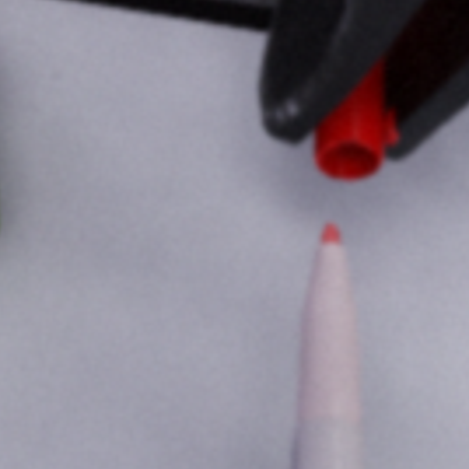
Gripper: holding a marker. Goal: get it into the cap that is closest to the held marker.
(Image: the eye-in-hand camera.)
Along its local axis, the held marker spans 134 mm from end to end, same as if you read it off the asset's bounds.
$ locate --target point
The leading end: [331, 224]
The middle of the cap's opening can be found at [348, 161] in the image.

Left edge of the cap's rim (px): [319, 161]
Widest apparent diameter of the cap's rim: 58 px
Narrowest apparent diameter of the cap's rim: 34 px
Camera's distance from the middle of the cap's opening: 17.8 cm
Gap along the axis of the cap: 13 mm
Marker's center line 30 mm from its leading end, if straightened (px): [331, 417]
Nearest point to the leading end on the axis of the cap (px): [349, 237]
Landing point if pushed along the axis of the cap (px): [330, 146]

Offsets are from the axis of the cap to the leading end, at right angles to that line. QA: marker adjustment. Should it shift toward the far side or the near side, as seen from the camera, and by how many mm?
Far side, 4 mm

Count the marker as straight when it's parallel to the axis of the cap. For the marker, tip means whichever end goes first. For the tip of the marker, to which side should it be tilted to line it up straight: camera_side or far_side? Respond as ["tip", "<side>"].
["tip", "camera_side"]

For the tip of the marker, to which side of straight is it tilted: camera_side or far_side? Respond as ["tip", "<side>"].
["tip", "far_side"]
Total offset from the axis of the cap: 5 mm
